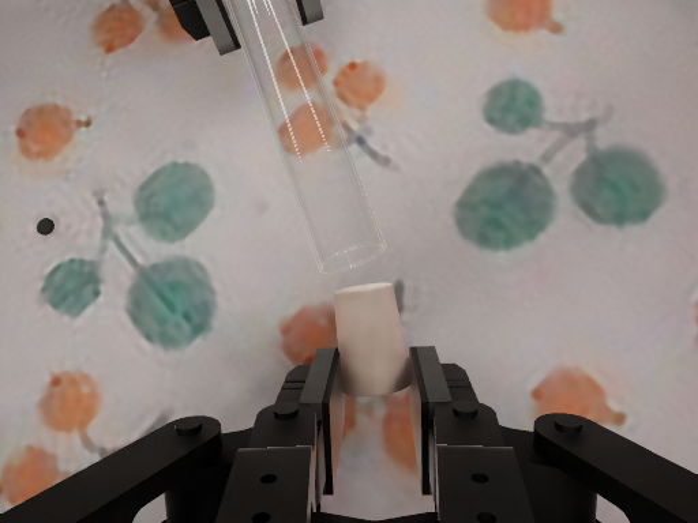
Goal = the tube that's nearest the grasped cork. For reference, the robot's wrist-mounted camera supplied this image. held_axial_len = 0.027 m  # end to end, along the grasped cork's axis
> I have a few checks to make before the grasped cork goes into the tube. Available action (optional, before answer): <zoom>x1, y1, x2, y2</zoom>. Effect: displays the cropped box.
<zoom>270, 190, 490, 410</zoom>
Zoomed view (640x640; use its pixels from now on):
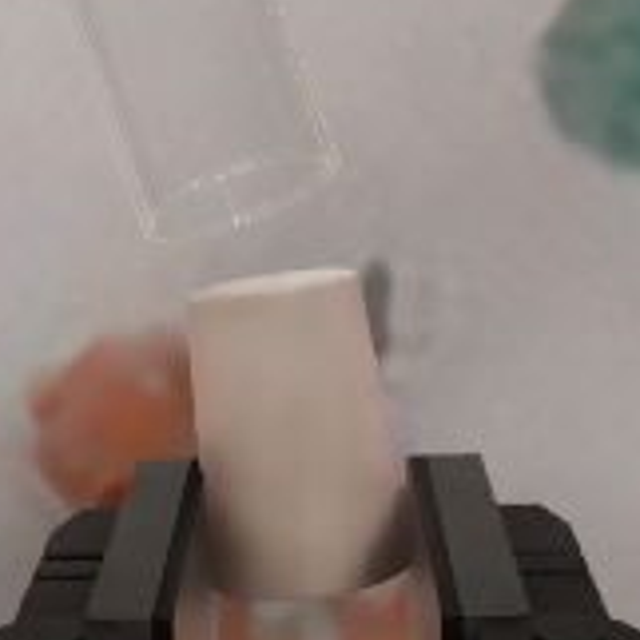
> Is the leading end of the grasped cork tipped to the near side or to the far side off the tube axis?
near side
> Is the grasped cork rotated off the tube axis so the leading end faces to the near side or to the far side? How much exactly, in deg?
17° to the near side
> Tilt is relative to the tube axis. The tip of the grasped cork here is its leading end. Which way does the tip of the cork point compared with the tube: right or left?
Right
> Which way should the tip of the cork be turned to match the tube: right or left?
Left
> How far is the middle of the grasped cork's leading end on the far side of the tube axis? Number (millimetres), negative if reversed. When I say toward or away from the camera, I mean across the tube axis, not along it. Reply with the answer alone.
-0.5
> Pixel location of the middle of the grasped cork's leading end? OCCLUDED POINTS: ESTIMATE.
(270, 282)
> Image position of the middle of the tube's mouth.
(242, 200)
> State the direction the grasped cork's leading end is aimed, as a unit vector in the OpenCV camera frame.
[-0.15, -0.99, -0.06]
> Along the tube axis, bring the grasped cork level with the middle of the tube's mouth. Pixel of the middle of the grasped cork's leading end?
(240, 199)
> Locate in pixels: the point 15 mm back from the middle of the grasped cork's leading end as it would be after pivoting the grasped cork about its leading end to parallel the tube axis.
(327, 437)
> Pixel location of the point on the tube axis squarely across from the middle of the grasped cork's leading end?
(272, 282)
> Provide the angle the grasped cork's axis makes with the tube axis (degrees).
21
